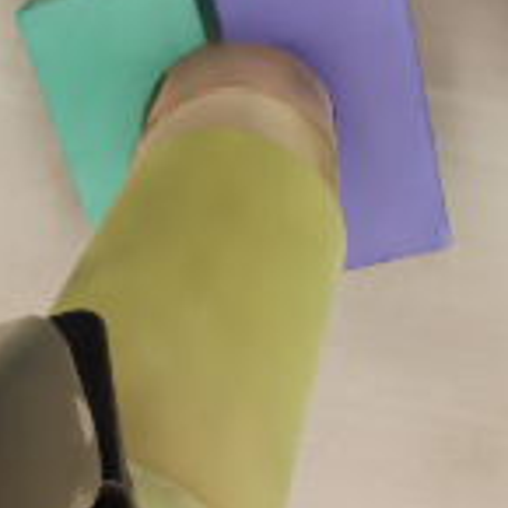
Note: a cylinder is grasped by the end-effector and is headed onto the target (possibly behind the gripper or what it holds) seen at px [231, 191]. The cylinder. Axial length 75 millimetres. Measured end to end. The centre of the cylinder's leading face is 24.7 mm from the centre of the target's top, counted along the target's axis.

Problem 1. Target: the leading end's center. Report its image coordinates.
(229, 232)
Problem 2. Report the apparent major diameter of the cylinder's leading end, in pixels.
233 px
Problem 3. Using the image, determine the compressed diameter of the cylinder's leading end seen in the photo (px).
192 px
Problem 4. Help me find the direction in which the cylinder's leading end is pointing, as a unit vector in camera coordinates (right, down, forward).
[0.27, -0.58, 0.77]
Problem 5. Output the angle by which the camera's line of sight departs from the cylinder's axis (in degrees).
34°
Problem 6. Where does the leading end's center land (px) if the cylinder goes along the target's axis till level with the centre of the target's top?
(237, 181)
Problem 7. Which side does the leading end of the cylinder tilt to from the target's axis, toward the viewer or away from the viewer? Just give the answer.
Toward
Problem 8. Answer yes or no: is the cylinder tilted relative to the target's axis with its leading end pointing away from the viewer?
No
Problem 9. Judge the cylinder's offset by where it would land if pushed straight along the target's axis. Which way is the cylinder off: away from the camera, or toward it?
toward
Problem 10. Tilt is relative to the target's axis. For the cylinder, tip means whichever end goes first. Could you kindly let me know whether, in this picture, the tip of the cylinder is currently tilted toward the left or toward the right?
The tip is tilted toward the right.
